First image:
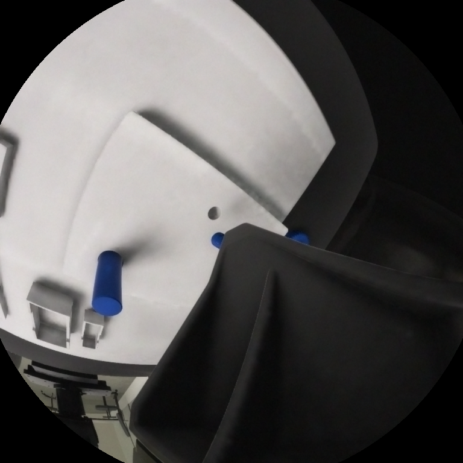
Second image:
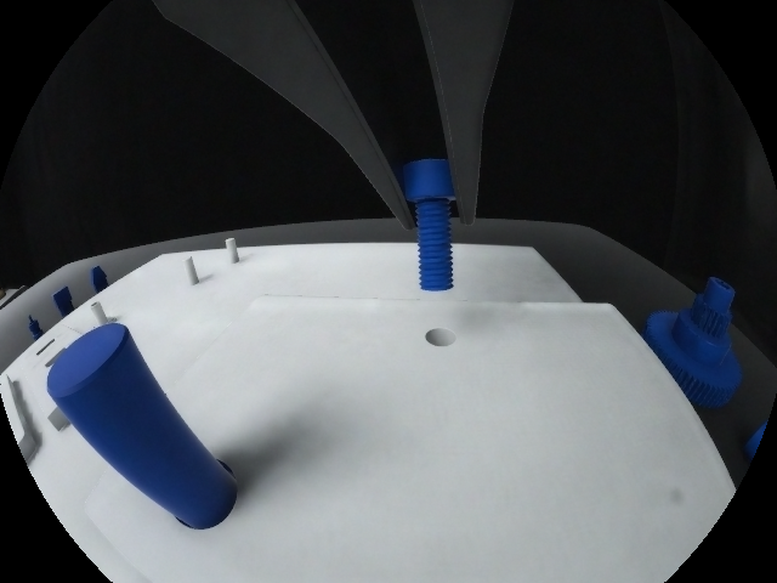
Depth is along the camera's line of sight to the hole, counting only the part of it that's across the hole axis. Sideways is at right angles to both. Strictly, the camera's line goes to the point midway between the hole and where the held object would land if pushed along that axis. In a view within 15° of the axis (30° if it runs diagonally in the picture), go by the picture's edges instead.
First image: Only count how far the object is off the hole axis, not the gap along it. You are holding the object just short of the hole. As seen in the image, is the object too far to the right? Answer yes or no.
No
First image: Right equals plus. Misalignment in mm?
-9 mm
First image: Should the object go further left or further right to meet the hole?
right
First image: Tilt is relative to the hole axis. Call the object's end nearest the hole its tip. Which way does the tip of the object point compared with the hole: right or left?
Left
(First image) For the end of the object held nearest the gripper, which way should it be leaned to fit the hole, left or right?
left
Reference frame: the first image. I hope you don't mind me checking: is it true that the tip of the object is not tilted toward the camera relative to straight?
Yes
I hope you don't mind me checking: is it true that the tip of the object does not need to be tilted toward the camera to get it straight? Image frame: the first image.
No
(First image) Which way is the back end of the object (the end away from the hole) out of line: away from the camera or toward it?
Toward it
